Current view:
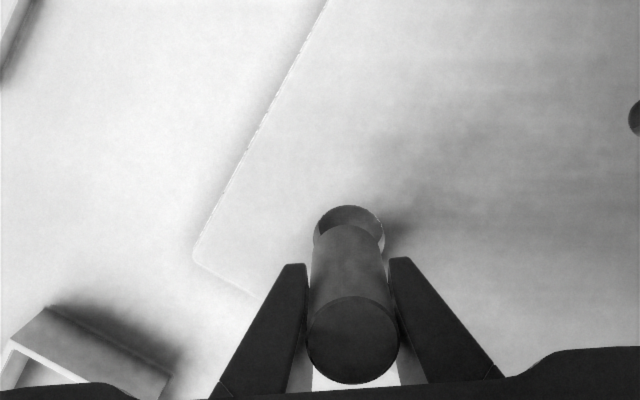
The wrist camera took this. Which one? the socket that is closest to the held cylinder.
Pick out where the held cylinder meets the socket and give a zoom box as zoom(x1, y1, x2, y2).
zoom(240, 180, 440, 380)
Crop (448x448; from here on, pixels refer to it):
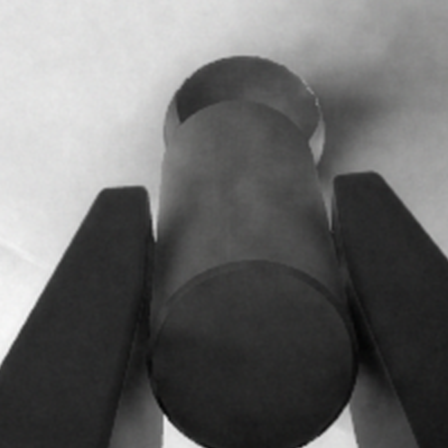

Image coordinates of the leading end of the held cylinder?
[238, 173]

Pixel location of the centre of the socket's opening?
[244, 133]

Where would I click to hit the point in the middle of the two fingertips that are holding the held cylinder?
[224, 223]

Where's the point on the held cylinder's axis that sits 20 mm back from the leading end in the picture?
[242, 236]

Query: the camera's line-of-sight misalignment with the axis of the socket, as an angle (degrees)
17°

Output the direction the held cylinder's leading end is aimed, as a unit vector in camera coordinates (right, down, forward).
[0.01, -0.22, 0.98]

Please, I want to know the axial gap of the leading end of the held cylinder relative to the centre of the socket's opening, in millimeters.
4 mm

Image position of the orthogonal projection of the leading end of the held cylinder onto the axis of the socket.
[242, 144]

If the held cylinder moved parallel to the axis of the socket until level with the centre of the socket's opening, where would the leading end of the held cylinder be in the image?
[239, 162]

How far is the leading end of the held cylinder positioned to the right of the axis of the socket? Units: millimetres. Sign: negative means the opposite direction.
0

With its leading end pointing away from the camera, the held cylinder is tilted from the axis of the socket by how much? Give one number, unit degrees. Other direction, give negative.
1

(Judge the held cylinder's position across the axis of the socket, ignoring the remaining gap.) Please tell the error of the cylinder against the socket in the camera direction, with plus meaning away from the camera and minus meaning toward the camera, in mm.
+3 mm

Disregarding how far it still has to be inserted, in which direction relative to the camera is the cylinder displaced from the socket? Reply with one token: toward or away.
away

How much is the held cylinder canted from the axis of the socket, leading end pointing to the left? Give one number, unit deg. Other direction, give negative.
4
